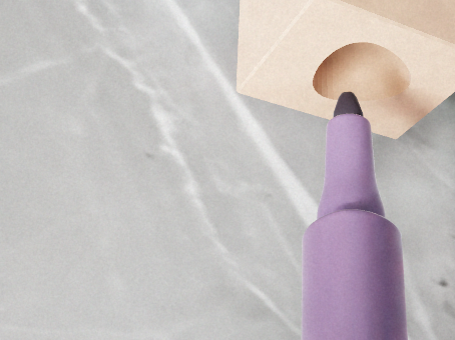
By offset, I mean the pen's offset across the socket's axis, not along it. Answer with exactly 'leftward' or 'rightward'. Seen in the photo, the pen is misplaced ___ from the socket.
leftward
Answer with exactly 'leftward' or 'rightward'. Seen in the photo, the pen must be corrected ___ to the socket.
rightward
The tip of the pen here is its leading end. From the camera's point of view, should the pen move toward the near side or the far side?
Toward the far side.
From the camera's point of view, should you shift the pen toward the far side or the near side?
The far side
